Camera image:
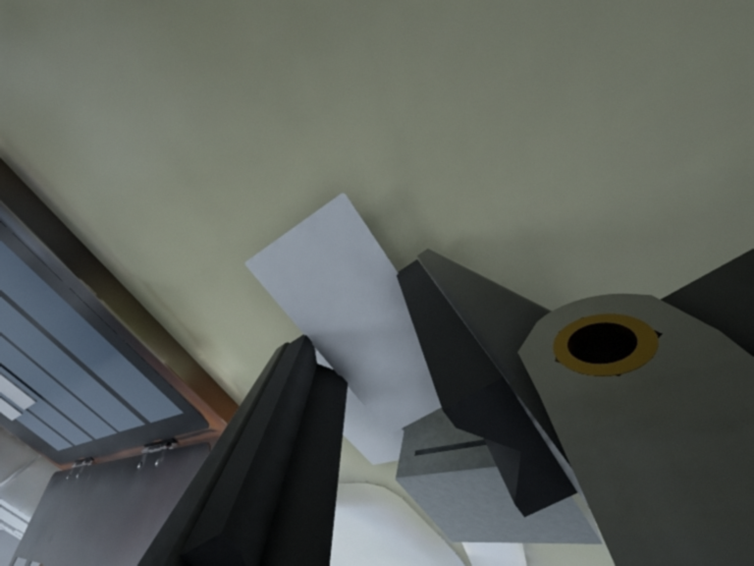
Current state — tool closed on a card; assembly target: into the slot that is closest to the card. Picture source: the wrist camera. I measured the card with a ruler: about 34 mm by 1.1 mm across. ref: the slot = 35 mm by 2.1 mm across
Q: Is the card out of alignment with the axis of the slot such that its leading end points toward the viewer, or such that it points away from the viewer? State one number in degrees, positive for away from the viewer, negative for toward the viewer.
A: 1
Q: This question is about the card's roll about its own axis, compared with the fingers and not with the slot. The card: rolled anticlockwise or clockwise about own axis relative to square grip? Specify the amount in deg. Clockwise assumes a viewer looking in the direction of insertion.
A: Clockwise, 1°
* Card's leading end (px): (430, 411)
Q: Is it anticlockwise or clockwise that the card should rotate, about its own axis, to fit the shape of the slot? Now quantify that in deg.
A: Clockwise, 19°
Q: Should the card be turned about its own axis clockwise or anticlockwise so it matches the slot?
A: Clockwise
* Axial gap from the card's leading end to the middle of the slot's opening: 16.1 mm
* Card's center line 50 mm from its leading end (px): (345, 298)
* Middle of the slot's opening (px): (457, 446)
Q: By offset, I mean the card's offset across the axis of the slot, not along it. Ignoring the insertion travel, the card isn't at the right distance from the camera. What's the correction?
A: Bring it closer to the camera.
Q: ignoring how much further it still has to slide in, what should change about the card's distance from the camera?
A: make it closer
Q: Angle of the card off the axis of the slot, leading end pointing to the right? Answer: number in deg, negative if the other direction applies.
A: -1
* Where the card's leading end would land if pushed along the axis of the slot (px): (453, 441)
